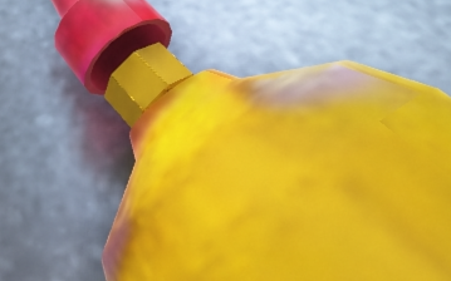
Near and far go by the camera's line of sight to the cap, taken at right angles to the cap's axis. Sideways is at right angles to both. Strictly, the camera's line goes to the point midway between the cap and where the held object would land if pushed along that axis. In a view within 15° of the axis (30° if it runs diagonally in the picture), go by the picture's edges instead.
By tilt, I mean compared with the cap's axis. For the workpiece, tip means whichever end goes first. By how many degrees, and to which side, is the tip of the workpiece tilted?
4° to the left

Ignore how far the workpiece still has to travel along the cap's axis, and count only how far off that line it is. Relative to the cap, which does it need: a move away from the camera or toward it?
toward
